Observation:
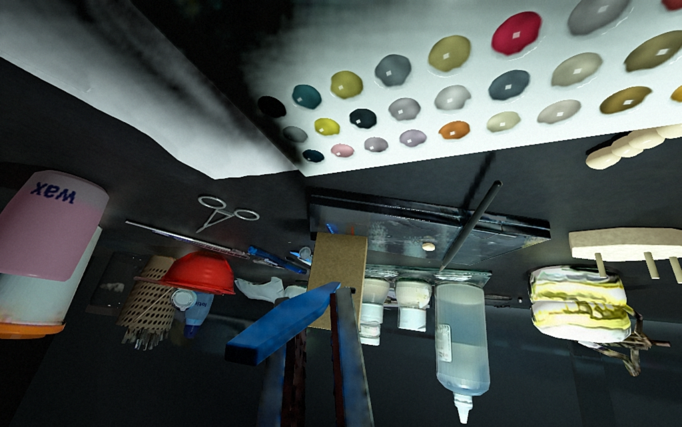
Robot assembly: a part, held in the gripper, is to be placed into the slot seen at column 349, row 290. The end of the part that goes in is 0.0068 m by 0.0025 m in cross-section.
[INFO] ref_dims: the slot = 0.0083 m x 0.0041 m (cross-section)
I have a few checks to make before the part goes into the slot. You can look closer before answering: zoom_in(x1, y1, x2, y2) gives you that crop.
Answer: zoom_in(300, 230, 400, 330)
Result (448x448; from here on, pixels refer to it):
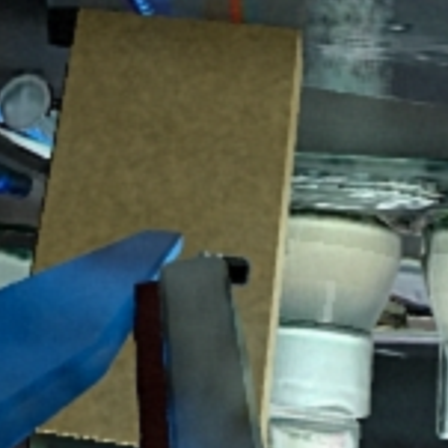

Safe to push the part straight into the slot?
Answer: No. Tilt the part's rear end 12° toward the top of the picture, pivoting on its leading end. Turn it 4° clockwise, as seen from its rear end. Move the part 7.8 mm to the right and 2.9 mm toward the bottom of the picture. Then slide it straight in.

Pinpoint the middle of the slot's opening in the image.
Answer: [221, 268]

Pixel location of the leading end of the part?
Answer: [162, 239]

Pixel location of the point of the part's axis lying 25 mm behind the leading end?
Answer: [142, 253]

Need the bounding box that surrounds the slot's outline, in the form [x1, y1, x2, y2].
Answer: [194, 253, 248, 284]

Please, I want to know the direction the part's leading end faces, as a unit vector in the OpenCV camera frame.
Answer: [0.08, 0.20, 0.98]

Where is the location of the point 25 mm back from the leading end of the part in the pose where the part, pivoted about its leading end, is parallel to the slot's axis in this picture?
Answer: [138, 210]

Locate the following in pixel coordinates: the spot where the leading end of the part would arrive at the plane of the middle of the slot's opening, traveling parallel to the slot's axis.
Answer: [172, 250]
